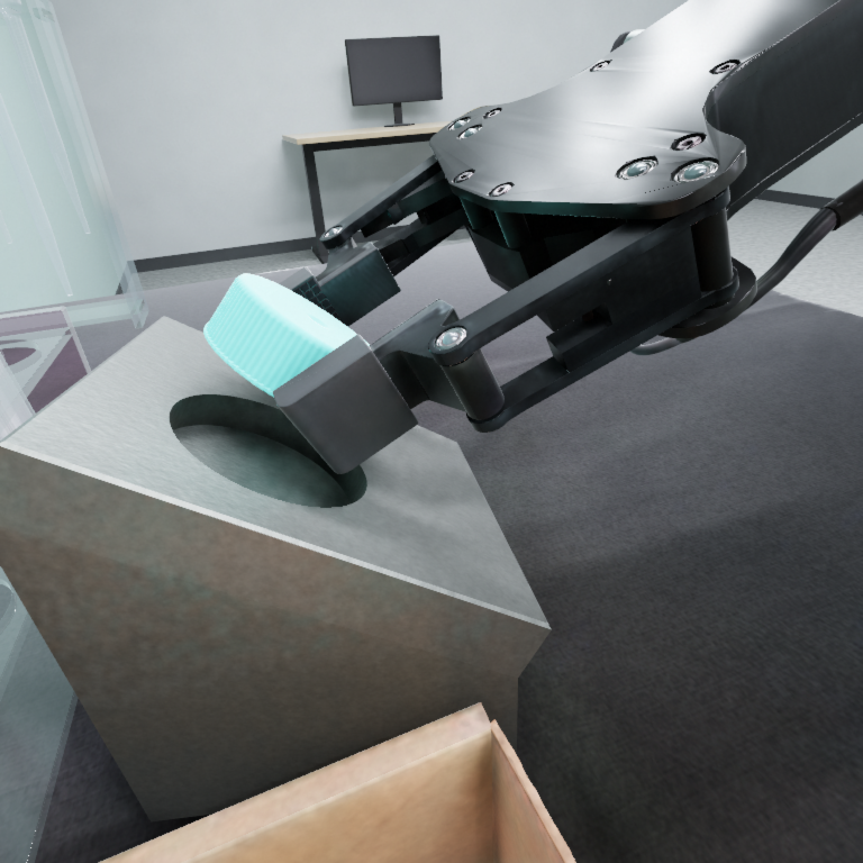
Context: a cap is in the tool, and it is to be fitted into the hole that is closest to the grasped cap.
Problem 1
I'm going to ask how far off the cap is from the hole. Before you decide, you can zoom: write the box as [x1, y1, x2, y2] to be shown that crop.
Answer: [90, 210, 460, 580]
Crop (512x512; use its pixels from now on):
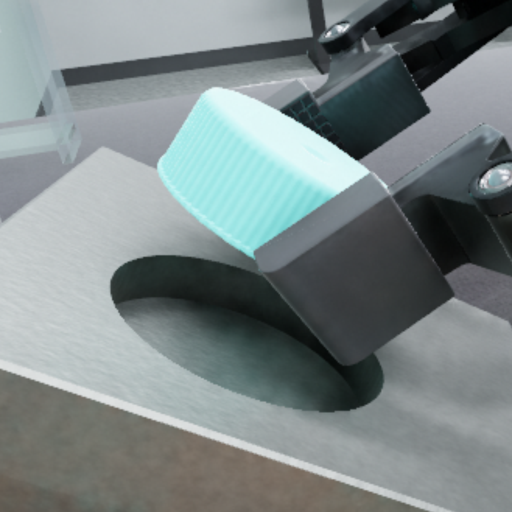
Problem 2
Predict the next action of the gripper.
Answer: Swing the cap's rear end 7 degrees left, pivoting on its leading end. Shift the cap 4.0 mm right and 8.1 mm to the near side. Then push it straight in.
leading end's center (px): (271, 226)
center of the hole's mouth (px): (256, 327)
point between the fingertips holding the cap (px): (288, 226)
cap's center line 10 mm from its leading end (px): (306, 169)
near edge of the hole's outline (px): (230, 390)
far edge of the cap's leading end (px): (284, 200)
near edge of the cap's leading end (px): (253, 259)
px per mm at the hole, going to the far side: 2.9
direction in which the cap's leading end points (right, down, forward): [-0.57, 0.79, 0.22]
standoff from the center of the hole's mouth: 12.2 mm
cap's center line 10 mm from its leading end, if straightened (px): (298, 165)
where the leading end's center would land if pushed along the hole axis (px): (239, 296)
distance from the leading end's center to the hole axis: 9.1 mm
